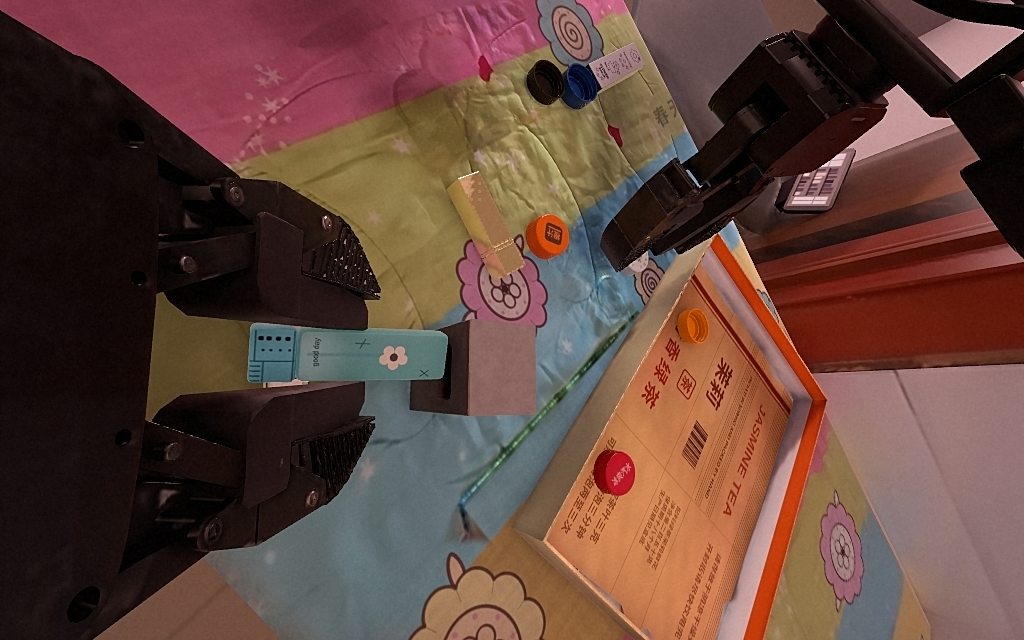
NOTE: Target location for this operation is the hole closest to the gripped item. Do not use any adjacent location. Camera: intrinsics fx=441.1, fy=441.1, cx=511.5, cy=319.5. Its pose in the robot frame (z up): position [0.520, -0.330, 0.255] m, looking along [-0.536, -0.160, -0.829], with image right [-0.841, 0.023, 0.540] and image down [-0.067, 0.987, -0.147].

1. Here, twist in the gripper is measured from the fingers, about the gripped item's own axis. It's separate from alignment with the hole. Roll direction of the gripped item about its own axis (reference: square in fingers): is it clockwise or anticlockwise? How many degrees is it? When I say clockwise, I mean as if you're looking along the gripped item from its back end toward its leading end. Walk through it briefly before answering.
Across its leading end, its midline runs from [440, 376] to [446, 333]
Square in the fingers, that would run from [442, 377] to [444, 332]
So it's rolled about 15° clockwise
=> 15 degrees clockwise
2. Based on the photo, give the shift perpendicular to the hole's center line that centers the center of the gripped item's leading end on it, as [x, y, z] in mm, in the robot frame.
[0.2, 8.2, -2.5]
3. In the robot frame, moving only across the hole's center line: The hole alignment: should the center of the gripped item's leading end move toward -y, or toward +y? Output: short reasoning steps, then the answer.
Move toward the bottom of the picture ≈ 8.3 mm, along [0.03, 1.00, -0.08]
Move away from the viewer ≈ 1.9 mm, along [0.00, -0.08, -1.00]
y: 8.3 × 1.0 + 1.9 × -0.08 = 8.1 mm
=> +y
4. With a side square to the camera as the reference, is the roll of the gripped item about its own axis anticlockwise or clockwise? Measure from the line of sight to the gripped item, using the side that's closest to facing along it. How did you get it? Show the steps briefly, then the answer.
Across its leading end, its midline runs from [440, 376] to [446, 333]
Square to the camera, that would run from [442, 377] to [444, 332]
So it's rolled about 15° clockwise
=> clockwise
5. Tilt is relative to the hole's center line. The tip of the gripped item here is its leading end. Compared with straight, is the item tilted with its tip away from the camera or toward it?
It's tilted with its tip toward the camera.
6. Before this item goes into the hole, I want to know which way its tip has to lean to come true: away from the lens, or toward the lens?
Away from the lens
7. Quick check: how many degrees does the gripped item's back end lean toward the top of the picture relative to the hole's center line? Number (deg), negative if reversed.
-2
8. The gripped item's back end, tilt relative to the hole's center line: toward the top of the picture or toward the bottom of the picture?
down
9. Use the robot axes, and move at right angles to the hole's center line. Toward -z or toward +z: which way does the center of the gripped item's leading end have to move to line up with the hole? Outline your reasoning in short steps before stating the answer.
Move toward the bottom of the picture ≈ 8.3 mm, along [0.03, 1.00, -0.08]
Move away from the viewer ≈ 1.9 mm, along [0.00, -0.08, -1.00]
z: 8.3 × -0.08 + 1.9 × -1.0 = -2.6 mm
=> -z
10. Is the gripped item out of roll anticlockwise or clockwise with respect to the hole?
clockwise
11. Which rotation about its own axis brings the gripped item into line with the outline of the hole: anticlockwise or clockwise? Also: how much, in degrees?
19 degrees anticlockwise
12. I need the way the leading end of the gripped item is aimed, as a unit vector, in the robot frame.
[-1.00, -0.01, 0.04]
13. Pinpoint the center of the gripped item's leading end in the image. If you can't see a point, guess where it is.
[443, 354]
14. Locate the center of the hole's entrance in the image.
[444, 372]
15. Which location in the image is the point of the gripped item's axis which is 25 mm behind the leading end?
[392, 354]
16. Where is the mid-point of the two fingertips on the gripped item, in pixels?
[357, 356]
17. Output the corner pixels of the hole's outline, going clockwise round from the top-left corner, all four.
[438, 345], [452, 342], [450, 400], [436, 400]
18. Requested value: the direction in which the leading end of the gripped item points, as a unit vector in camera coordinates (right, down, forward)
[0.86, 0.05, 0.51]
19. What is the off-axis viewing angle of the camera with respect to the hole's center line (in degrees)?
66
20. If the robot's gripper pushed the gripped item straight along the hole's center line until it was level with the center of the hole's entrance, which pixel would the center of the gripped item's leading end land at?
[446, 355]
